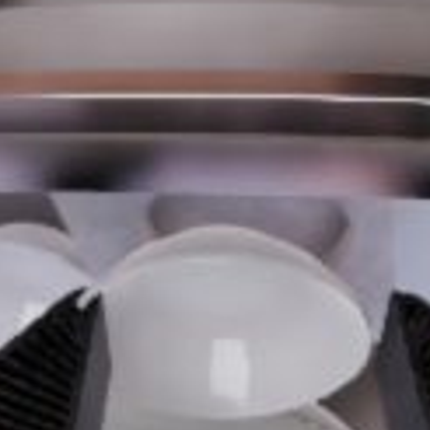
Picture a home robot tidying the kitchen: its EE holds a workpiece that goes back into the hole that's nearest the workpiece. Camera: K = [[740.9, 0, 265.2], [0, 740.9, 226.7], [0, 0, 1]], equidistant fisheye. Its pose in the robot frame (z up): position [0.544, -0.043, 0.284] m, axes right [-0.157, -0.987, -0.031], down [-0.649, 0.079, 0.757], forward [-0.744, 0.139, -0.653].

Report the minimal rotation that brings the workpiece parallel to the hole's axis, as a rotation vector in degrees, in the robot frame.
[-3, 1, 0]

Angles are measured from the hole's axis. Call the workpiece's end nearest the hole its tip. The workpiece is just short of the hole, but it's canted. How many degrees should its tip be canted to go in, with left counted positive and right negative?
-3°

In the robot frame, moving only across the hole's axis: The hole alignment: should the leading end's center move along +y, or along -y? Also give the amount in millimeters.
-y, 4.3 mm

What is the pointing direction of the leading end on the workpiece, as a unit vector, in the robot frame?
[0.01, 0.06, -1.00]

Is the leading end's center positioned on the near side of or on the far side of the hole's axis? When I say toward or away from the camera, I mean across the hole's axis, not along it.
near side

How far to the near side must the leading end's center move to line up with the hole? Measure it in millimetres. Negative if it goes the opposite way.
-5.5

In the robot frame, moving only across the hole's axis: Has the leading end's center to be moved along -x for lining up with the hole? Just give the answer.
yes
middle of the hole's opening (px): (245, 242)
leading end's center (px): (221, 271)
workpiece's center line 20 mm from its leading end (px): (220, 338)
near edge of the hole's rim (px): (252, 166)
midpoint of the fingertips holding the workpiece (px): (220, 311)
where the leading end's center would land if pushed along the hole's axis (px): (225, 227)
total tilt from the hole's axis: 3°
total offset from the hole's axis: 8.0 mm
